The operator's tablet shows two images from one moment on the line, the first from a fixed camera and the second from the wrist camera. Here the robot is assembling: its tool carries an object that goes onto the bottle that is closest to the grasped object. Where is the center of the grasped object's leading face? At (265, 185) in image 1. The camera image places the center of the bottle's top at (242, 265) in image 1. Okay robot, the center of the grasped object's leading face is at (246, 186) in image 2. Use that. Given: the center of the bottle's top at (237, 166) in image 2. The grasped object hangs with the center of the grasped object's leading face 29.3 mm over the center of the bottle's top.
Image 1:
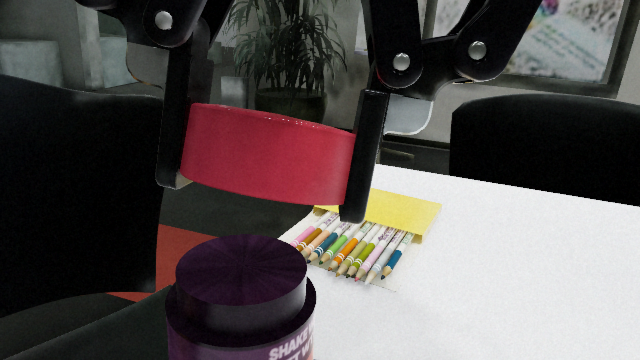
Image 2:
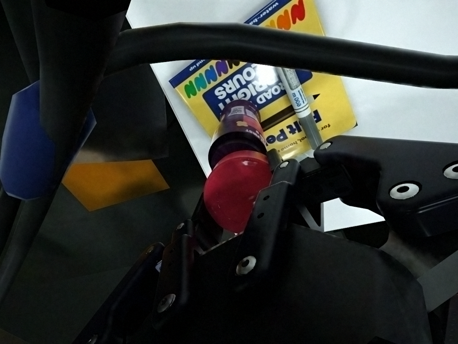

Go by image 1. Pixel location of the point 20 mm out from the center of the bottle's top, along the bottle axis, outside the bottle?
(242, 209)
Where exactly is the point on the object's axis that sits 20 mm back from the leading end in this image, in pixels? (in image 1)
(277, 119)
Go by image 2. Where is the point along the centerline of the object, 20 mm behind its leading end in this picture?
(244, 198)
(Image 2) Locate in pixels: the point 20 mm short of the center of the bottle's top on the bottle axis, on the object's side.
(236, 181)
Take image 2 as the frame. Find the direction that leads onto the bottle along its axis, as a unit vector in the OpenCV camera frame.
[0.07, -0.55, 0.83]
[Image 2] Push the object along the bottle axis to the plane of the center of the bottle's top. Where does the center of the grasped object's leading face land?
(246, 163)
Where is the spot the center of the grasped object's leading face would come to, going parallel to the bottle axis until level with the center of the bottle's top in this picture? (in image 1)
(264, 269)
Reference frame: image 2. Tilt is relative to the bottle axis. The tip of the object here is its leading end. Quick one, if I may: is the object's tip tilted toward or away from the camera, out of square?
Away
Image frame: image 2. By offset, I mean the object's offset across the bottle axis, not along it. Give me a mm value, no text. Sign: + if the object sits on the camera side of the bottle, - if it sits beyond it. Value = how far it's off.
3.0
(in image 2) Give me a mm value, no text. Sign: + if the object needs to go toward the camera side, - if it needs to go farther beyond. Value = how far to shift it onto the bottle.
-3.0
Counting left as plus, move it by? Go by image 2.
6.9 mm
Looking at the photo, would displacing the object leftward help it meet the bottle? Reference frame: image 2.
Yes
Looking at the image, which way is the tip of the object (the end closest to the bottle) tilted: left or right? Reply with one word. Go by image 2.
right
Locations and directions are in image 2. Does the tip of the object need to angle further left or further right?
Further left
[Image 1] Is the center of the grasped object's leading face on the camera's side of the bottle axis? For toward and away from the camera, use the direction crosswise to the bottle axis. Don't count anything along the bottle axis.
yes
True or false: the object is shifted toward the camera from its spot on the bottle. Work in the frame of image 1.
True
